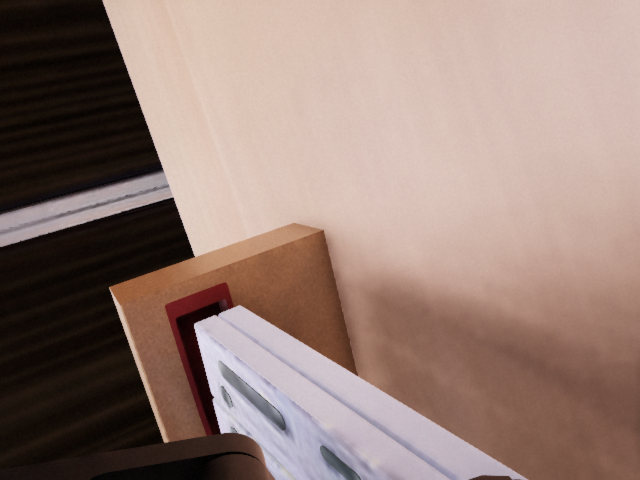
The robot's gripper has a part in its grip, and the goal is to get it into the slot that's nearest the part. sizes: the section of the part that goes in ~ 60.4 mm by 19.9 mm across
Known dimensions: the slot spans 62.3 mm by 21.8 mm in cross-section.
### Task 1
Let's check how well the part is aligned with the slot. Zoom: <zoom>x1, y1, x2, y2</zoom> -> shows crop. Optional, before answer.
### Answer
<zoom>80, 150, 410, 480</zoom>
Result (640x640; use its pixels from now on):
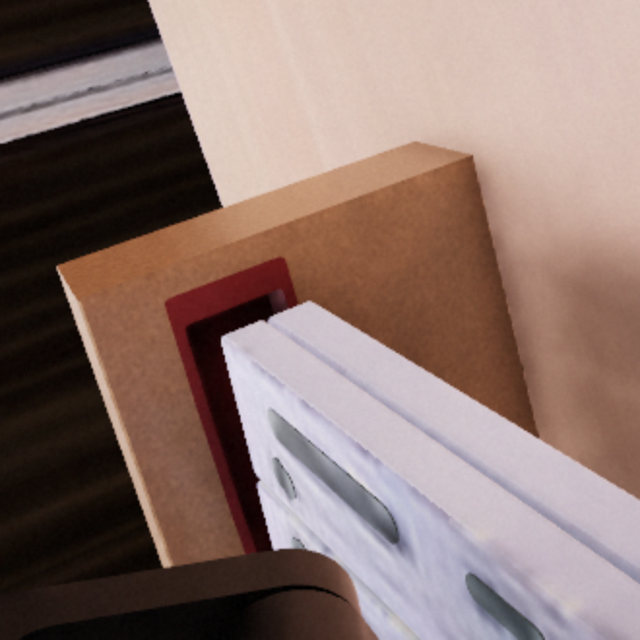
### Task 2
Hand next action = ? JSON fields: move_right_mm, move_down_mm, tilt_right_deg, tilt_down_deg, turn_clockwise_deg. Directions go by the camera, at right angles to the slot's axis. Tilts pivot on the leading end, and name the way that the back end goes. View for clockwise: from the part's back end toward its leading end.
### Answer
{"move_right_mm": 0.1, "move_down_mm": 3.1, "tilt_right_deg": -7, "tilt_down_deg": -3, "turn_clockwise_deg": -2}
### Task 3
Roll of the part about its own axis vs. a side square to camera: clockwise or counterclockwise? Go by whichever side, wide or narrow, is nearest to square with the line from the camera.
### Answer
clockwise
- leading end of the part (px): (296, 450)
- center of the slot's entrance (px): (274, 438)
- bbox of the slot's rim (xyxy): [182, 287, 356, 585]
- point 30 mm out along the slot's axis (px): (323, 494)
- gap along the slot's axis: 15 mm
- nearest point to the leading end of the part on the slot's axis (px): (297, 464)
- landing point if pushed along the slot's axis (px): (273, 425)
